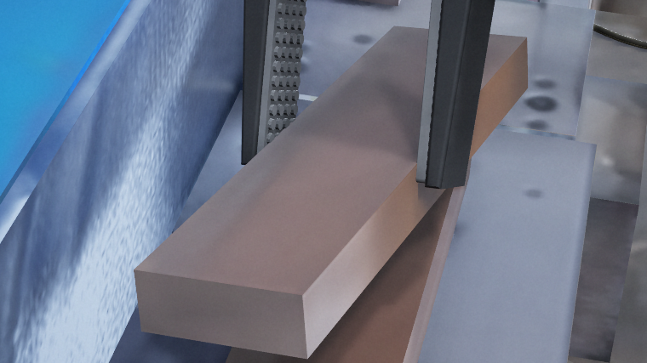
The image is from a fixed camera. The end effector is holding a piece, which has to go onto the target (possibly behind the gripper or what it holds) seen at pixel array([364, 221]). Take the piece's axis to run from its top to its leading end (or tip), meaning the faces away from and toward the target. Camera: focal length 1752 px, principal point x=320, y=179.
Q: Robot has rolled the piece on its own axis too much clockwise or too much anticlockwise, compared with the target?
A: clockwise

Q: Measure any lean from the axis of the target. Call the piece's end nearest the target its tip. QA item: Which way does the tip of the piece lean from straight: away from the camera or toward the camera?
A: The tip leans 8.4° toward the camera.

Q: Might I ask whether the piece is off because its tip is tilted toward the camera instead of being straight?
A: Yes

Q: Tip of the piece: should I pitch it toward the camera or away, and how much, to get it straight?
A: Away, 8.4°

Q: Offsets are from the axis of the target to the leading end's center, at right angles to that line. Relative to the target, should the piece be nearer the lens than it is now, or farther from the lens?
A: Farther

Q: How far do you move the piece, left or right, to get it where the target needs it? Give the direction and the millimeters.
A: 2.2 mm right

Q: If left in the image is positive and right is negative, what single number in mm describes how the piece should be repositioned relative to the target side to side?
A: -2.2 mm

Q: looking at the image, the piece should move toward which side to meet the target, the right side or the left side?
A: the right side

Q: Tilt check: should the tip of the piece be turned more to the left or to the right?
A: left

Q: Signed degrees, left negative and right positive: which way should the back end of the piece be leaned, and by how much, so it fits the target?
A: +7.4°
